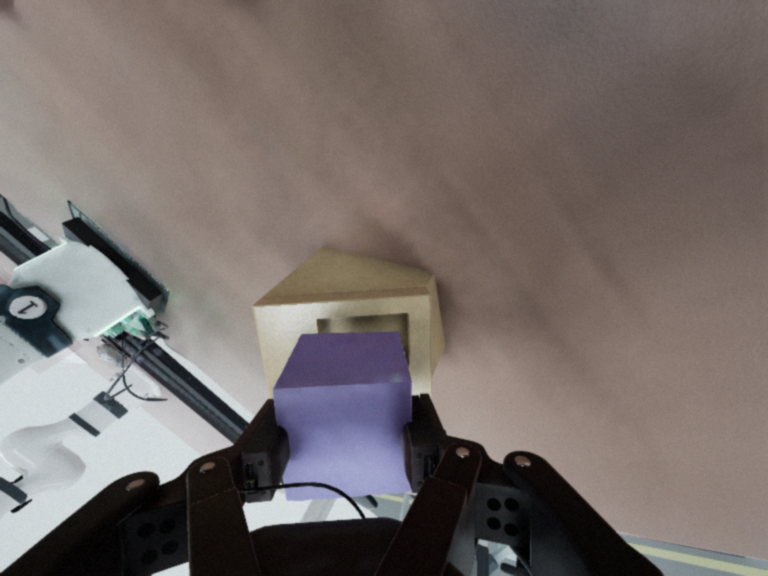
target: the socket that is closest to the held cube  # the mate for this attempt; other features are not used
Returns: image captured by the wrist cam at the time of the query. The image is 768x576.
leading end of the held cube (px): (351, 373)
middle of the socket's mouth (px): (365, 356)
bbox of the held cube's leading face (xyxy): [300, 330, 399, 414]
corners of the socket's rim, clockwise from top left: (316, 318), (409, 312), (411, 390), (326, 396)
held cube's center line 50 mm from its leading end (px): (347, 429)
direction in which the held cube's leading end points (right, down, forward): [-0.06, -0.25, 0.97]
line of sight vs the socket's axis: 29°
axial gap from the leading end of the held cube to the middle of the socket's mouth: 26 mm
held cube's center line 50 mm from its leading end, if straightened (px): (344, 432)
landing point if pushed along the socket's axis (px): (354, 353)
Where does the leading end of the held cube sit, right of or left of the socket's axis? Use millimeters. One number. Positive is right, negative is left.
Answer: -8
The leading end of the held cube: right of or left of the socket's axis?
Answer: left
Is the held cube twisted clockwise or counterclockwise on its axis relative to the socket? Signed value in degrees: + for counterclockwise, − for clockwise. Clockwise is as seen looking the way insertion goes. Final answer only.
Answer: -3
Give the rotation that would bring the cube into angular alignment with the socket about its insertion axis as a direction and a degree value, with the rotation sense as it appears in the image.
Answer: anticlockwise 3 deg
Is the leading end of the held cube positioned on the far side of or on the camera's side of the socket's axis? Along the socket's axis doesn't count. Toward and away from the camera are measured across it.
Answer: camera's side
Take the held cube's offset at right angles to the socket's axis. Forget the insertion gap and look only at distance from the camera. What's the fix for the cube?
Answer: Move it away from the camera.
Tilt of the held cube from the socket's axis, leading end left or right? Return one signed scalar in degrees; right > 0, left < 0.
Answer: -1
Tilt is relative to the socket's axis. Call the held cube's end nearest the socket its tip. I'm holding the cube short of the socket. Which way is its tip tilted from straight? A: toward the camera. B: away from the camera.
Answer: B
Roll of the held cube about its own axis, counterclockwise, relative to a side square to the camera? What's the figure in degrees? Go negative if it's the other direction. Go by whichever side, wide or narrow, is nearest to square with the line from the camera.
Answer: 6
